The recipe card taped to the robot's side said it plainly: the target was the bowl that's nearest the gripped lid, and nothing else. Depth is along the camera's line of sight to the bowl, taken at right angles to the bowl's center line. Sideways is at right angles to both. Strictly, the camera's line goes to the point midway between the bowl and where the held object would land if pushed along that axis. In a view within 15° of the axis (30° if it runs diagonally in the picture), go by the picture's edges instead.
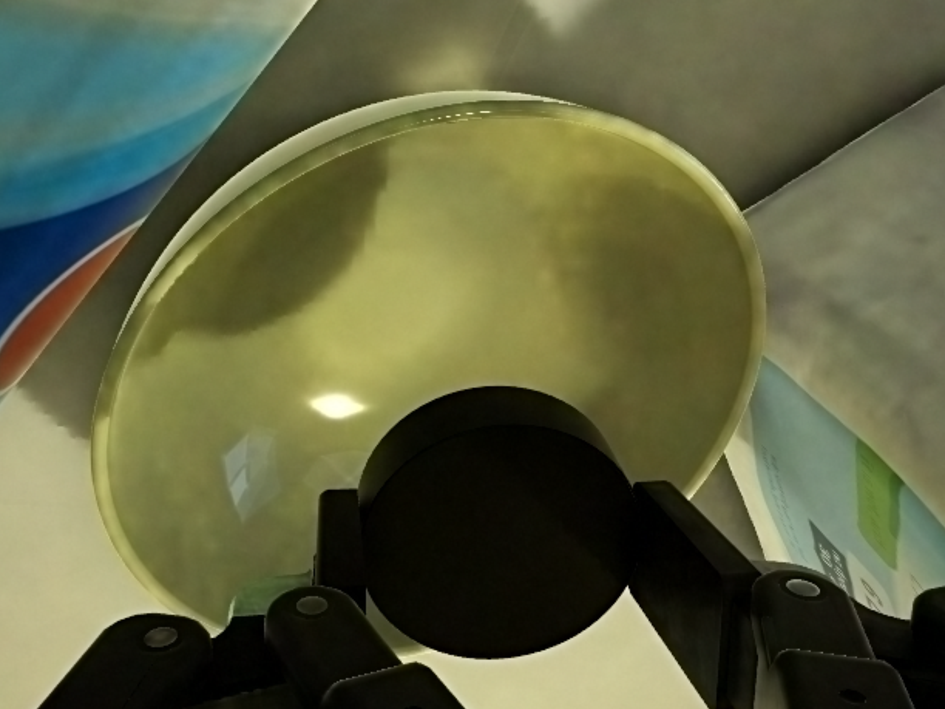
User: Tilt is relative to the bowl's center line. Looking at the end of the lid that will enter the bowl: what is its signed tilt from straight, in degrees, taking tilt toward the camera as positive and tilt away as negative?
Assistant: -15°
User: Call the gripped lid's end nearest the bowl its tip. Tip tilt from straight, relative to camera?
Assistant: 15° away from the camera.
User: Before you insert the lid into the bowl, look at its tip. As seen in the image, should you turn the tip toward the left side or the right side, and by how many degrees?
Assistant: The left side, 6 degrees
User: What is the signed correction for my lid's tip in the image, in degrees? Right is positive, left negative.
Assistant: -6°
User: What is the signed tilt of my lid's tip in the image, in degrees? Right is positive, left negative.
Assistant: 6°
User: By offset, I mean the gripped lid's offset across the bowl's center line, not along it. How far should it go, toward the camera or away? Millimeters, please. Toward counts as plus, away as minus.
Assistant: -0.8 mm
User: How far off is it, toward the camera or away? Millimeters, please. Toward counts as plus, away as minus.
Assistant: +0.8 mm
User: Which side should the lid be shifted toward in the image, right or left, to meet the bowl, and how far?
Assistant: Left, 0.6 mm
